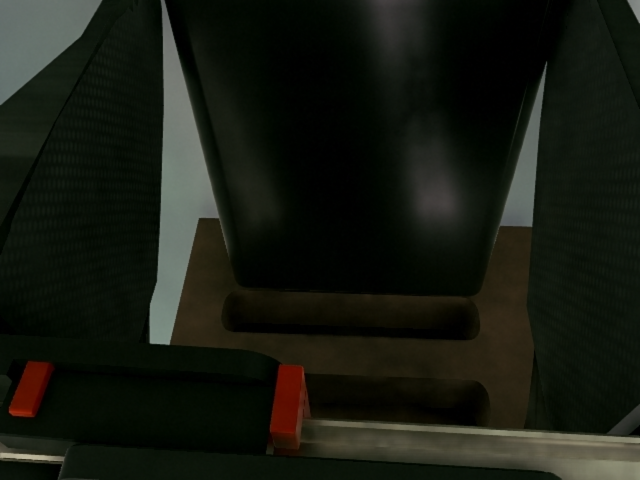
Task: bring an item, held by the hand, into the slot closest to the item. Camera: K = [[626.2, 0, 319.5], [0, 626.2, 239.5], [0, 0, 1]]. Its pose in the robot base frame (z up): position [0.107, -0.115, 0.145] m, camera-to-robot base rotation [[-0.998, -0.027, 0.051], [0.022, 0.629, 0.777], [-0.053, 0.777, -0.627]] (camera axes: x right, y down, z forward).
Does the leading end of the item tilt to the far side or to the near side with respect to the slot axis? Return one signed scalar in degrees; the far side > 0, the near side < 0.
0

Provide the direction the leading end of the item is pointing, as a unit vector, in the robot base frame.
[-0.02, 1.00, 0.00]

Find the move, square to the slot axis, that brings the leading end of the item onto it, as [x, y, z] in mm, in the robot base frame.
[1.8, 0.0, 7.5]

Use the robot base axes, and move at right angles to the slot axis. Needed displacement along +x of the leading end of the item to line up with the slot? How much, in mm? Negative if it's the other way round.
1.8

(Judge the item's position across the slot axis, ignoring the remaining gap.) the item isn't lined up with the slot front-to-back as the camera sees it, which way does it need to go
forward, toward the camera

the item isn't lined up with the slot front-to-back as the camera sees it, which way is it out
back, away from the camera

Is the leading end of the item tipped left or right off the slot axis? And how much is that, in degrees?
1 degree right

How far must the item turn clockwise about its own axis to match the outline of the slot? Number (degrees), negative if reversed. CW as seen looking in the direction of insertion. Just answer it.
-1

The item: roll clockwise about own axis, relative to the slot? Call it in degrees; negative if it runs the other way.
1

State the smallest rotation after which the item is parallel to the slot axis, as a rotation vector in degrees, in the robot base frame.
[0, 0, -1]

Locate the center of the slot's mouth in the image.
[349, 314]

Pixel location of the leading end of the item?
[356, 282]

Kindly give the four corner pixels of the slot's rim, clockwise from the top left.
[225, 289], [476, 298], [482, 340], [218, 331]

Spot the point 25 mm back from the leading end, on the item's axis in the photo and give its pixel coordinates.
[357, 230]

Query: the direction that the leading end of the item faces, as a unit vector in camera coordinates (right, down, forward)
[0.04, 0.63, 0.78]

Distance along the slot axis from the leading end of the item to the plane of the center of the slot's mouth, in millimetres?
6.2 mm

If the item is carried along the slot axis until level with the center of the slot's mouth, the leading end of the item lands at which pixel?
[355, 294]

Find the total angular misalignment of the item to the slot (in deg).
1
